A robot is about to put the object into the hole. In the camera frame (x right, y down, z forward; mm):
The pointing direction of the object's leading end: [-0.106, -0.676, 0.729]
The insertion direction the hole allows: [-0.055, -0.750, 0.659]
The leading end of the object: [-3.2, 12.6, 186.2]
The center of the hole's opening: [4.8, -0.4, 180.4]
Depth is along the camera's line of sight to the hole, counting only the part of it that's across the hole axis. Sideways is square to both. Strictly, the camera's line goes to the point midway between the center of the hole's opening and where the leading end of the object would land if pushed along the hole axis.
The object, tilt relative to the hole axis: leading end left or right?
left
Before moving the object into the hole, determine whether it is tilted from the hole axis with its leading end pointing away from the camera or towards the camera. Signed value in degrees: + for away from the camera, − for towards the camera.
5.7
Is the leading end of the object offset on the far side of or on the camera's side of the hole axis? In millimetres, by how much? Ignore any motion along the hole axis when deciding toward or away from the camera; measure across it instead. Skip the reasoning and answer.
far side, 12.5 mm
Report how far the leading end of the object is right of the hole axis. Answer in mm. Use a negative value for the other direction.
-8.9
